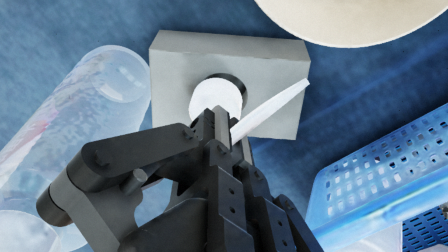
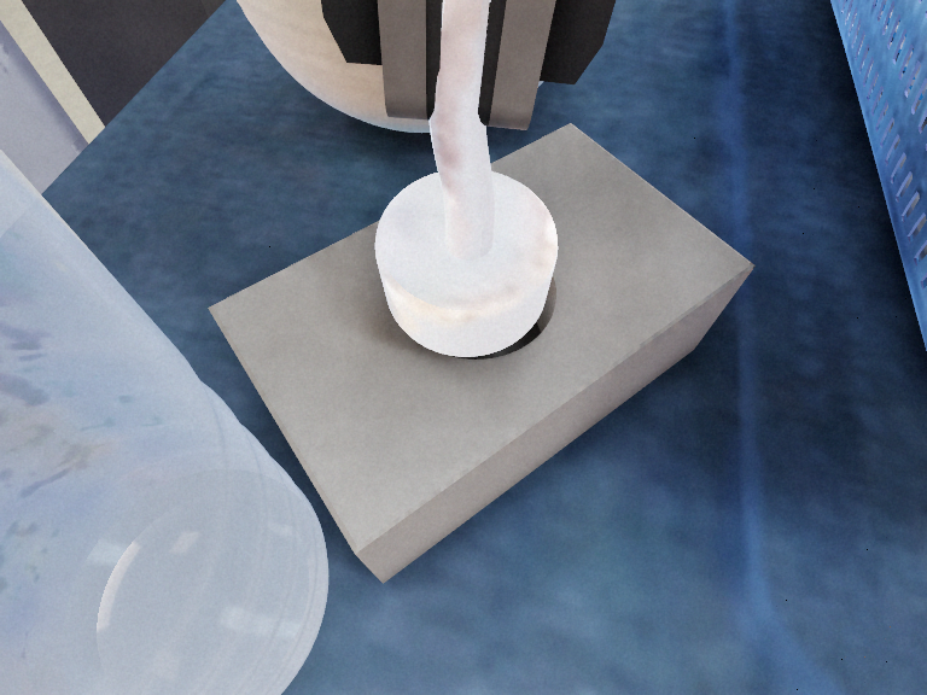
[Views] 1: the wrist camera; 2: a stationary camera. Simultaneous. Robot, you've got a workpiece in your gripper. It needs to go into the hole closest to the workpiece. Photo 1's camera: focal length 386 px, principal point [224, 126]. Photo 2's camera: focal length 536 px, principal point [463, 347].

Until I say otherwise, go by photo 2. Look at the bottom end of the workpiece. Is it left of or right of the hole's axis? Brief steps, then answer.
Leading end at [466, 288], hole at [475, 289]
Gap along the axis ≈ 2.4 mm
Pushed straight in, it lands at [465, 295]
Its miss has a component of 9.3 px left
Scale that way ≈ 5.01 px/mm
Offset = 9.3 / 5.01 = 1.9 mm
Answer: Left

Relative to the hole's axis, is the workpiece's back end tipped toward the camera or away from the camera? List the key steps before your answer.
If it were straight, the workpiece would be seen about 37° from end-on
It's seen about 32° from end-on
Its back end leans 37 - 32 = 5° toward the camera, so its leading end points away from the camera
Answer: Toward

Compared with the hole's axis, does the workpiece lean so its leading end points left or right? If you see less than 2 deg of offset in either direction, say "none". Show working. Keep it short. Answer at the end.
Leading end at [466, 288]
50 mm back along its center line: [469, 49]
If it were straight, that would be at [469, 24]
The difference has a component of 1.5 px right
At about 8.88 px/mm, that's 1.5 / 8.88 = 0.2 mm
Its back end leans asin(0.2 / 50) = 0° that way
Answer: none

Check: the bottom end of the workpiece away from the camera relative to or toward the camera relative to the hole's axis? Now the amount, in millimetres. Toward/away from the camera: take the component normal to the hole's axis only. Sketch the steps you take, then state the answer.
Photo 2: leading end at [466, 288], hole at [475, 289]
Photo 1: leading end at [217, 98], hole at [221, 96]
Let g be the gap along the axis, d the offset away from photo 2's camera, and s the offset to the right in photo 2
s ≈ -1.9 mm
In photo 2 it looks 0.1 mm out along the axis: 0.6 g + 0.8 d + 0.01 s = 0.1
In photo 1 it looks 1.4 mm out along the axis: 0.48 g - 0.72 d + 0.51 s = 1.4
Solving: g = 2.4 mm, d = -1.7 mm
Answer: Toward, 1.7 mm

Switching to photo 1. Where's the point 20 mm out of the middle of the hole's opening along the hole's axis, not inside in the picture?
[220, 112]

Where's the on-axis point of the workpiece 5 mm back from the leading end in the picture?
[216, 102]

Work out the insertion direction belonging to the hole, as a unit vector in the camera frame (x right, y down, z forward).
[0.05, -0.54, 0.84]

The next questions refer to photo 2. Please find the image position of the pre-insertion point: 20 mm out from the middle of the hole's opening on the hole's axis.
[478, 217]

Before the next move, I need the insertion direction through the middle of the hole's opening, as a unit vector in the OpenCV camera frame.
[0.00, 0.51, 0.86]

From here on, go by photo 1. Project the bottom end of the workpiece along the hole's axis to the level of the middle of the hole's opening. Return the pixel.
[218, 96]
